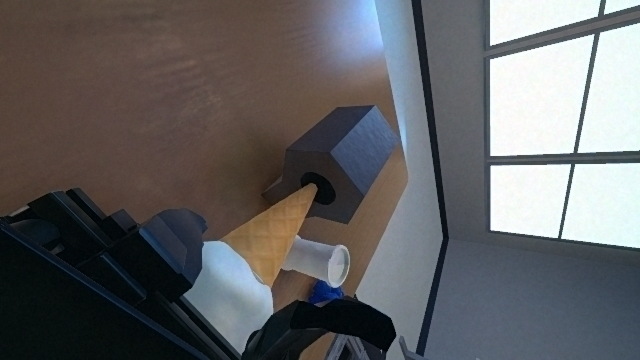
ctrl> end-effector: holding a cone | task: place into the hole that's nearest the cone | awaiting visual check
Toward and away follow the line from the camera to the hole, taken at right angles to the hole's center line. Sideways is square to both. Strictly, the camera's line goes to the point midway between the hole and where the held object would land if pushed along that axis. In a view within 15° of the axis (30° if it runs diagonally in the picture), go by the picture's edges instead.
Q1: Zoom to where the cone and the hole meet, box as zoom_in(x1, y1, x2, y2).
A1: zoom_in(180, 110, 420, 350)
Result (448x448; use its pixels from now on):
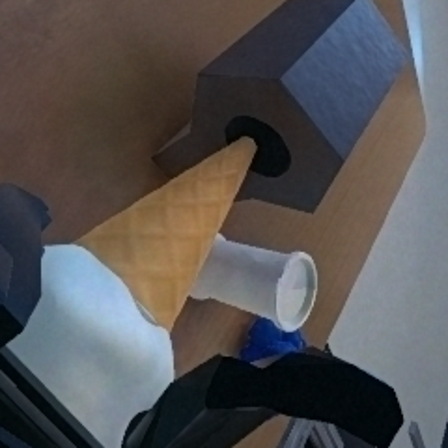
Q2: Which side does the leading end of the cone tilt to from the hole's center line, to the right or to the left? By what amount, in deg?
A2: 0°
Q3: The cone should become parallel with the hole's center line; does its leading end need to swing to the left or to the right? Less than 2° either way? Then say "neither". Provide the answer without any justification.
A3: neither
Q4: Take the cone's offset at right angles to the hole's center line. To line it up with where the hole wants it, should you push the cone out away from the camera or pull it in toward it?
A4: Push out
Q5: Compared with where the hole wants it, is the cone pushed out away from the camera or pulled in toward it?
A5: Pulled in
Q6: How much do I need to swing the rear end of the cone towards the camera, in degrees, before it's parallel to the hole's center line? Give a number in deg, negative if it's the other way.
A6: +4
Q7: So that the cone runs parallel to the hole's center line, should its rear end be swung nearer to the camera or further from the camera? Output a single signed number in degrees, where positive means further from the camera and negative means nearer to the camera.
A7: -4
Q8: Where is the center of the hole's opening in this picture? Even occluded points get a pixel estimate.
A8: (256, 147)
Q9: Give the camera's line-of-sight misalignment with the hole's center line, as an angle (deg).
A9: 53
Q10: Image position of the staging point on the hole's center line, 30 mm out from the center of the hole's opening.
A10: (196, 217)
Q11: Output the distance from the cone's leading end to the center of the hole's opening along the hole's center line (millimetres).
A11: 4
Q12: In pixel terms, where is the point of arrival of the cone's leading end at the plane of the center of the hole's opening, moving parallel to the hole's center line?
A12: (258, 133)
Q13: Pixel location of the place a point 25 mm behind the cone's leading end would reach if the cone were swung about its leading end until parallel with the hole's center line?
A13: (199, 200)
